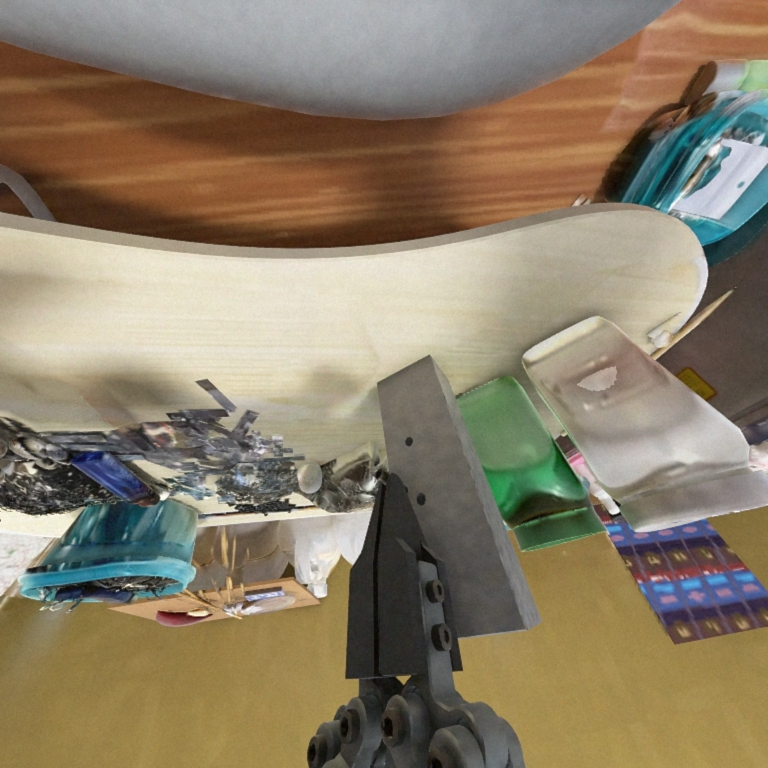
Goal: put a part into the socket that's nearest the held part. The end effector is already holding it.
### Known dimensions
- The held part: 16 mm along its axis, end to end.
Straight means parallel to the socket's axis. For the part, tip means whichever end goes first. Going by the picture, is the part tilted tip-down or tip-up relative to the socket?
tip-down

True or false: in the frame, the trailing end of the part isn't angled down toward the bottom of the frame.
True

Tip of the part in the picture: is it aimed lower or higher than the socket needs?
lower

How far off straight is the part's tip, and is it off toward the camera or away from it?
19°, toward the camera
